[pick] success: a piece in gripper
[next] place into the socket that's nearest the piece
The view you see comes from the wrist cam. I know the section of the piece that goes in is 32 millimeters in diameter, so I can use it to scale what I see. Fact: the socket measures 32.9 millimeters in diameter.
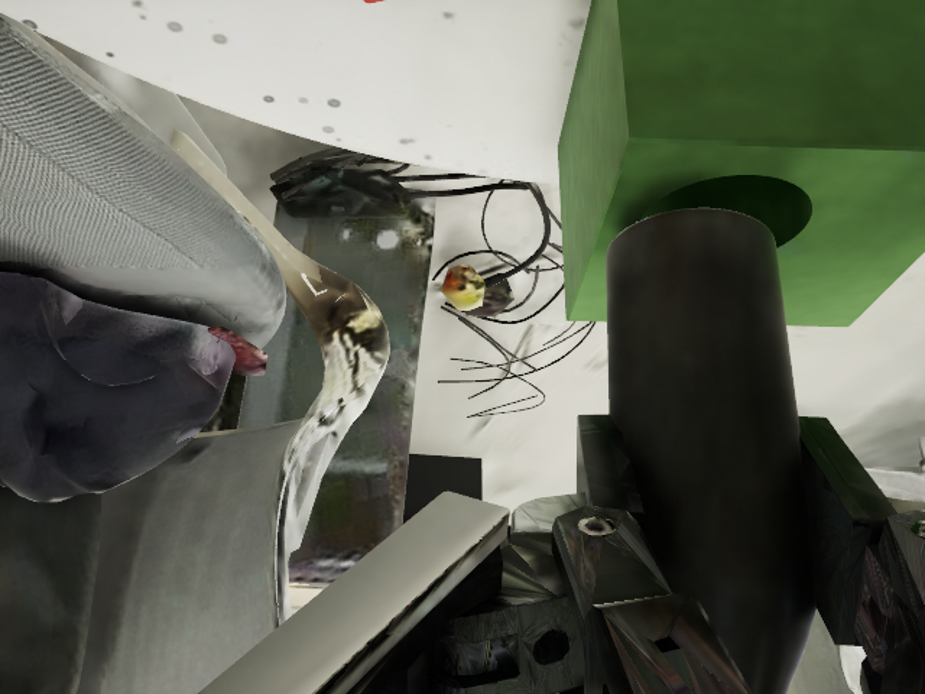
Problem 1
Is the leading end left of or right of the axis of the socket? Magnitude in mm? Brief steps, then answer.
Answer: Leading end at (688, 249), socket at (723, 223)
Gap along the axis ≈ 6.5 mm
Pushed straight in, it lands at (685, 220)
Its miss has a component of 37.3 px left
Scale that way ≈ 5.33 px/mm
Offset = 37.3 / 5.33 = 7.0 mm
So: Left, 7.0 mm
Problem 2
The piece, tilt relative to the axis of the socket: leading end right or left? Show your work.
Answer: Leading end at (688, 249)
50 mm back along its center line: (707, 506)
If it were straight, that would be at (717, 506)
The difference has a component of 10.0 px left
At about 6.09 px/mm, that's 10.0 / 6.09 = 1.6 mm
Its rear end leans asin(1.6 / 50) = 2° that way, so its leading end points right
So: Right
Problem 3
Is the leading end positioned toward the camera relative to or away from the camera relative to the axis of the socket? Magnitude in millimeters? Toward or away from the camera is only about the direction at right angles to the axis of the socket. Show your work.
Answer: Leading end at (688, 249), socket at (723, 223)
Gap along the axis ≈ 6.5 mm
Pushed straight in, it lands at (685, 220)
Its miss has a component of 8.5 px toward the camera
Scale that way ≈ 2.63 px/mm
Offset = 8.5 / 2.63 = 3.2 mm
So: Toward, 3.2 mm
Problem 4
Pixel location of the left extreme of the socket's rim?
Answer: (638, 236)
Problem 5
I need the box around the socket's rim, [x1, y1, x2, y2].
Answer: [638, 174, 812, 264]
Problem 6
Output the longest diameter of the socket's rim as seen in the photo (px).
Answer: 176 px
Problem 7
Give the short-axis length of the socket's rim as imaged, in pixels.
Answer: 86 px
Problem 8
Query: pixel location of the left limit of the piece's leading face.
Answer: (606, 259)
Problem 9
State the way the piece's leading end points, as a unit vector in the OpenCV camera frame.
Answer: [0.03, -0.91, 0.40]
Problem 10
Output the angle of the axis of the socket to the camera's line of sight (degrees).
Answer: 60°
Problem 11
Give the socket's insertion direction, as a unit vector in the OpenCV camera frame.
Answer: [0.00, -0.91, 0.41]
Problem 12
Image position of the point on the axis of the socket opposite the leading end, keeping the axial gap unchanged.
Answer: (727, 252)
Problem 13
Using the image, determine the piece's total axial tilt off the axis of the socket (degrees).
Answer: 2°
